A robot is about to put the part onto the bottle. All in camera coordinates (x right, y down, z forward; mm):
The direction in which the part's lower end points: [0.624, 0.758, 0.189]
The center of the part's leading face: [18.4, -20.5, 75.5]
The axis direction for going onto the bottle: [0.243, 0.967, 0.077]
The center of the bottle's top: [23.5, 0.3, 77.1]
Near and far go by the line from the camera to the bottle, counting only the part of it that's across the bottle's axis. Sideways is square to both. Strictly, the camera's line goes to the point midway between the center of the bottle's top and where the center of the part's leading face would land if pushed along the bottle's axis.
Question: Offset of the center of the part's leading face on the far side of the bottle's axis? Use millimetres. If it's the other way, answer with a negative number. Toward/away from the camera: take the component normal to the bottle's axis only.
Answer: 0.1
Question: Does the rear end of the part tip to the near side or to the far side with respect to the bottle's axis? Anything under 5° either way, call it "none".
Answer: Near side
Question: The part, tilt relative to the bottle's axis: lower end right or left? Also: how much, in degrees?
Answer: Right, 22°
